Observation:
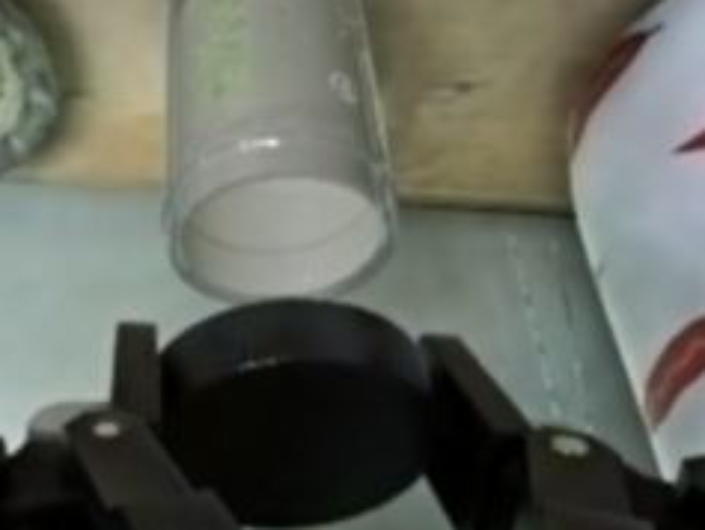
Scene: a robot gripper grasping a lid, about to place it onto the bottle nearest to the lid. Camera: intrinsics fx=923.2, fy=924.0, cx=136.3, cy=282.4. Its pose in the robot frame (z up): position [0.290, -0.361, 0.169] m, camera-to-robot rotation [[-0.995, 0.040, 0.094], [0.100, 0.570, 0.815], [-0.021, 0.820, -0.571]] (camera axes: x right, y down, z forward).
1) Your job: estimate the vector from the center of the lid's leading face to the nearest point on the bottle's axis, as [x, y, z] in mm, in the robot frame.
[-2.0, 1.0, 0.0]
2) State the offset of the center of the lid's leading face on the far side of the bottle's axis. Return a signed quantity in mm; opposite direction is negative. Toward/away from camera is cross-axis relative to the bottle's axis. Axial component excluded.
-1.1
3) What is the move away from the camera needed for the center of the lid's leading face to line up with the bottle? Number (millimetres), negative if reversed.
1.1
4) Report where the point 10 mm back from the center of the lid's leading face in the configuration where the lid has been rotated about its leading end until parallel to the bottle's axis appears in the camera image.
(286, 447)
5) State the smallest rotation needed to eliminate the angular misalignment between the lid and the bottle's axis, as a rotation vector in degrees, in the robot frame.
[-10, 2, 0]
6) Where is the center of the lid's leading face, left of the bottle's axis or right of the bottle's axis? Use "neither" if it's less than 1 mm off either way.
Left
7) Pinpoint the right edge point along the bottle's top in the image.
(398, 237)
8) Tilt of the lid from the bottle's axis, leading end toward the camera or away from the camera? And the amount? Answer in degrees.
Away, 10°
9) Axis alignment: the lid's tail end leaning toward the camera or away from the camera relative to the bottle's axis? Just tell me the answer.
Toward
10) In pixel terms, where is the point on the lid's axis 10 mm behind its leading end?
(288, 441)
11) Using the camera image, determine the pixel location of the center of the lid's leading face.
(282, 395)
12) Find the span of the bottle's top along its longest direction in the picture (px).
233 px
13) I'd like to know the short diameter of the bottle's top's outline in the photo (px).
137 px
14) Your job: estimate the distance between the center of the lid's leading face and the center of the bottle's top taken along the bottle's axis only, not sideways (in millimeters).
34.0 mm
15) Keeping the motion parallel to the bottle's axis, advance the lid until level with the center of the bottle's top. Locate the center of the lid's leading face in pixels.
(270, 244)
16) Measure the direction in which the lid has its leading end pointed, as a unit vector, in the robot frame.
[0.03, 0.18, -0.98]
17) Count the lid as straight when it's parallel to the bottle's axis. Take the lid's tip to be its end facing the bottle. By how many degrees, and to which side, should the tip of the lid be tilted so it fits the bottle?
3° to the right
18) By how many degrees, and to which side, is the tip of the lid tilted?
3° to the left
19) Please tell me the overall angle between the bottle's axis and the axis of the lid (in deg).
10°
